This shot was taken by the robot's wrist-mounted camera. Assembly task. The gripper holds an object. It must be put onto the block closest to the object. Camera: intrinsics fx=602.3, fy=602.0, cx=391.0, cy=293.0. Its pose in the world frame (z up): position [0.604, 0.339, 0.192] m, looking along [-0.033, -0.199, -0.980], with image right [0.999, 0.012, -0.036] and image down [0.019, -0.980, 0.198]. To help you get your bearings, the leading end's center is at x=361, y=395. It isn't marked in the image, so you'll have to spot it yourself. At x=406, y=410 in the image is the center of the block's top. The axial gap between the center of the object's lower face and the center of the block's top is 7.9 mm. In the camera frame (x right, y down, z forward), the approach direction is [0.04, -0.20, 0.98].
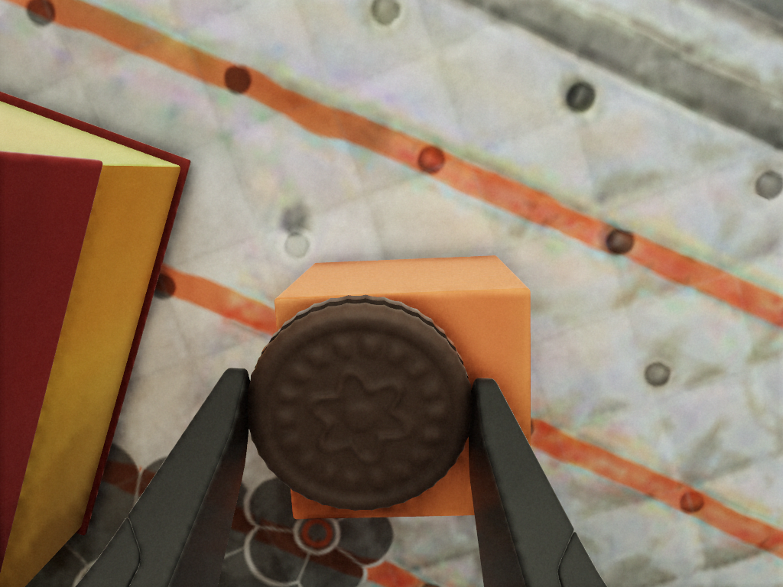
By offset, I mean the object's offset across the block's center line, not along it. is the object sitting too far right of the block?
no

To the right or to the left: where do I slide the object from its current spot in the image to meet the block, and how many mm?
To the right, 10.7 mm

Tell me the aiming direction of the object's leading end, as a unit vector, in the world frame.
[-0.05, 0.10, -0.99]

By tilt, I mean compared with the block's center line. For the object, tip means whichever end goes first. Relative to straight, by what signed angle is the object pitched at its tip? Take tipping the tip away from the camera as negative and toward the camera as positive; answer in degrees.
+5°

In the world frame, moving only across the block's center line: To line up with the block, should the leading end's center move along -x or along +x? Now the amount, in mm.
+x, 10.0 mm

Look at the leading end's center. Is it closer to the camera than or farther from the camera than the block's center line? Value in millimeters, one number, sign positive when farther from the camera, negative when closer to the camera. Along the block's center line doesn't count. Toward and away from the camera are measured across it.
-5.3

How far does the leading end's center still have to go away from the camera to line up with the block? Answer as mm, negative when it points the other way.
5.3

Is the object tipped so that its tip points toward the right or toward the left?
Its tip points toward the left.

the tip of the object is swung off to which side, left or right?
left

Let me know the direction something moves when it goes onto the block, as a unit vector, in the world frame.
[0.00, 0.00, -1.00]

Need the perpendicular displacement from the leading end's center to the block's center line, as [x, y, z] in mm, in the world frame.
[10.0, -6.4, 0.0]
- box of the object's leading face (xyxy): [253, 293, 468, 488]
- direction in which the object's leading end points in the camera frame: [-0.02, -0.29, 0.96]
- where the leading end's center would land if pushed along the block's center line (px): x=364, y=383
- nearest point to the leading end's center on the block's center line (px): x=405, y=424
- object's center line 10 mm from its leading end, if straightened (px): x=357, y=413
